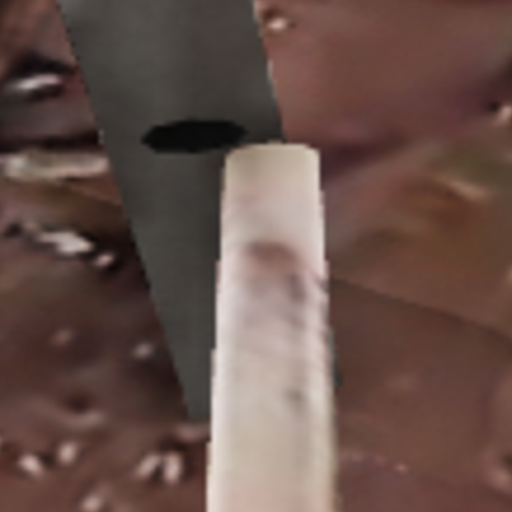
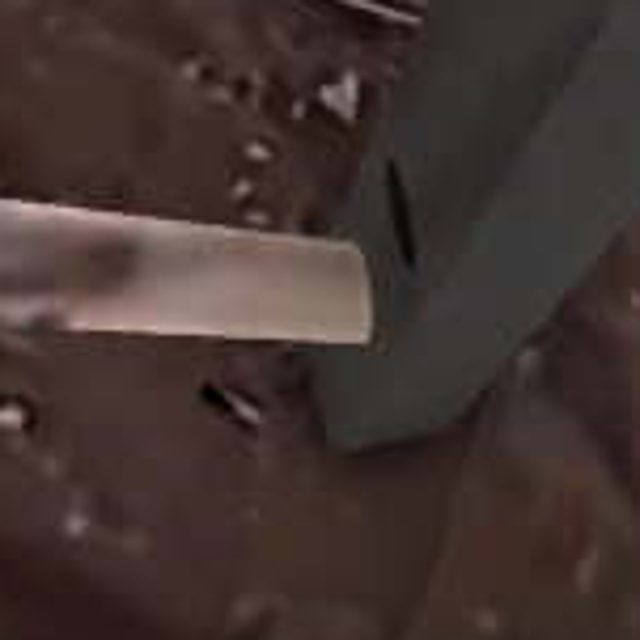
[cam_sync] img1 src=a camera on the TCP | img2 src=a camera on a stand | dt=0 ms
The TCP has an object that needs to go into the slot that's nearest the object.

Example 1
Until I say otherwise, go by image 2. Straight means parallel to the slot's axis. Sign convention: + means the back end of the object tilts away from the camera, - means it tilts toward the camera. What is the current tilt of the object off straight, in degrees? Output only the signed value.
-14
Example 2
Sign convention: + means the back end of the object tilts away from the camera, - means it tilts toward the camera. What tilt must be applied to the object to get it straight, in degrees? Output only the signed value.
+14
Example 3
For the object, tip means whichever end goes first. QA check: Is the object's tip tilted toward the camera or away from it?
The tip is tilted 14° away from the camera.
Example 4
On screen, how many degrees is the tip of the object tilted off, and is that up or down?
12°, down
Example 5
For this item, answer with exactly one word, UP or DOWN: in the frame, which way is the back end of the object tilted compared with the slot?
UP
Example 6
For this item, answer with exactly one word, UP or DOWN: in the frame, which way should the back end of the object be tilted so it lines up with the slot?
DOWN
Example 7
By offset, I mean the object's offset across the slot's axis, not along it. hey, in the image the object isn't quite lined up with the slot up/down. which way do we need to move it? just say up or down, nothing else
up
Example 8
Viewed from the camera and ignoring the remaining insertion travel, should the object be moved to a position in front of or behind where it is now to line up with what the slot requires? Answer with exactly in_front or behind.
behind
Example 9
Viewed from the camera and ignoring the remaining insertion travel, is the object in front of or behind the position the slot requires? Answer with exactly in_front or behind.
in_front
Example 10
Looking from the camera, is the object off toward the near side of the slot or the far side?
Near side
